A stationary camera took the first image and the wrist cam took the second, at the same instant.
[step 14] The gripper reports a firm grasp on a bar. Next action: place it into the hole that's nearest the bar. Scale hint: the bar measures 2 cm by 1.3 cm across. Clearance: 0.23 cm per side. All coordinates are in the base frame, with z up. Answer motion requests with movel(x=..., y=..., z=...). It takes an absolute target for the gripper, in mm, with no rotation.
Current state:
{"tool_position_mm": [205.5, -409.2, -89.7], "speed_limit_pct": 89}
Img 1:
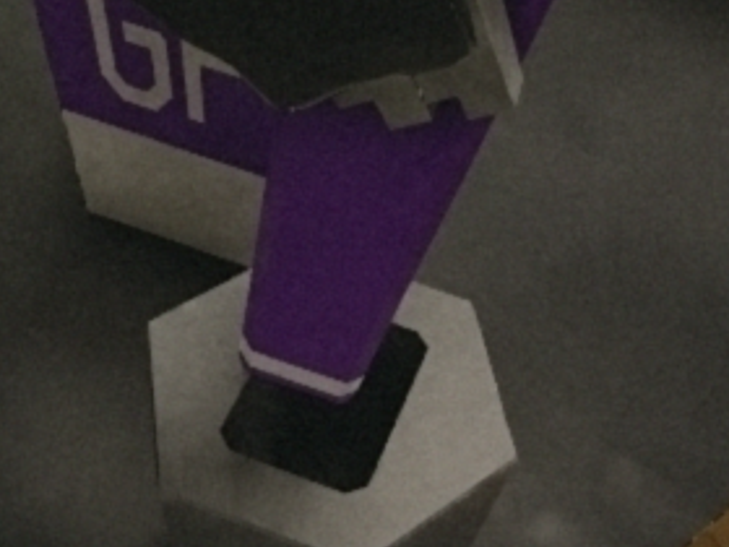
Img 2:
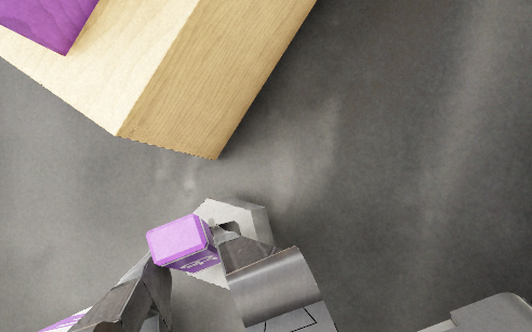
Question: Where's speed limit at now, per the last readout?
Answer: 89%
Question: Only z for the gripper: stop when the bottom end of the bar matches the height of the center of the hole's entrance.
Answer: movel(x=205.5, y=-409.2, z=-94.3)
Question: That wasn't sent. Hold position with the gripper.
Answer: movel(x=205.5, y=-409.2, z=-89.7)
